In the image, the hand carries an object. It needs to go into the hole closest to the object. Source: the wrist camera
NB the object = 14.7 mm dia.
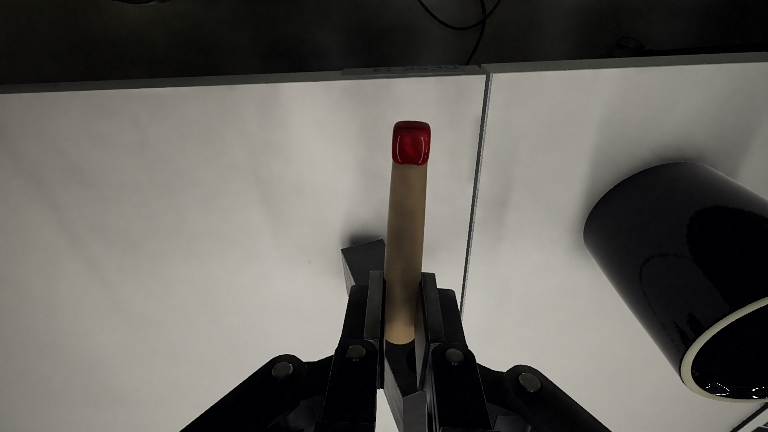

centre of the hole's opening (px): (422, 359)
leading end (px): (398, 329)
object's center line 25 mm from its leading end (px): (402, 282)
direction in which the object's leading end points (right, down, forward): [-0.03, 0.88, 0.48]
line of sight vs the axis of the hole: 34 degrees
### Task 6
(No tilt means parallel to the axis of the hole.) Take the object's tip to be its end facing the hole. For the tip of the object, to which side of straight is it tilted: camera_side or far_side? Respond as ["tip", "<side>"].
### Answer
["tip", "camera_side"]
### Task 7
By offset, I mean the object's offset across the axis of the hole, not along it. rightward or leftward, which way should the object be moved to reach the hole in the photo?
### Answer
rightward
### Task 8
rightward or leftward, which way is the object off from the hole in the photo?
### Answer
leftward
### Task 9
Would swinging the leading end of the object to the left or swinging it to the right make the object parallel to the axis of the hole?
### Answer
right
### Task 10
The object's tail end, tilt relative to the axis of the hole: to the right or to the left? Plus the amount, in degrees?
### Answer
right, 4 degrees
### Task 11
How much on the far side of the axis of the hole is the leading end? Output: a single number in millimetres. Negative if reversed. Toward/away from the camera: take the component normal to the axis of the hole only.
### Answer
-4.5
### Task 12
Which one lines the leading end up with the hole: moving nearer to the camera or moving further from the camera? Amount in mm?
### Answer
further, 4.5 mm
